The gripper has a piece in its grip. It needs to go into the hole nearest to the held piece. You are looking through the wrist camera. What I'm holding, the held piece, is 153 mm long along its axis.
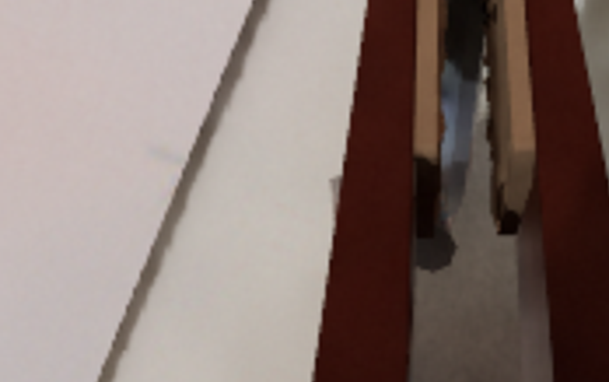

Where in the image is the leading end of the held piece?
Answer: (445, 228)
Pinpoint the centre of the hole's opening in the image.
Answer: (432, 247)
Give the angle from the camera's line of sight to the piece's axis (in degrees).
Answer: 28 degrees
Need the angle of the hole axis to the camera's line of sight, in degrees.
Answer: 27 degrees
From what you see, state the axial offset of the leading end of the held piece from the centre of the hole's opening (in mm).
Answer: 14.2 mm
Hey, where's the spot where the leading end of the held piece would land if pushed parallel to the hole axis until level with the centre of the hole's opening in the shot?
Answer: (443, 267)
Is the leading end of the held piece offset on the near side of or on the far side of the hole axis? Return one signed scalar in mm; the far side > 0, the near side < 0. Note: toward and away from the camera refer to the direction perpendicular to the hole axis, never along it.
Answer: -3.7
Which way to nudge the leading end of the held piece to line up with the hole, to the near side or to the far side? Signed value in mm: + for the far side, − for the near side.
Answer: 3.7
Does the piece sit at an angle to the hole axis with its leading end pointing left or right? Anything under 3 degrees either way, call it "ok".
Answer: ok
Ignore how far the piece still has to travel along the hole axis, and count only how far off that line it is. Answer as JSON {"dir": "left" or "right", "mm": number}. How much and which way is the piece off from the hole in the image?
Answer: {"dir": "right", "mm": 2.2}
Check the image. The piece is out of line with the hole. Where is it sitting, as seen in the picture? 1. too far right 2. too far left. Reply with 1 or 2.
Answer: 1
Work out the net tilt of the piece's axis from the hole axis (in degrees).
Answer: 0 degrees
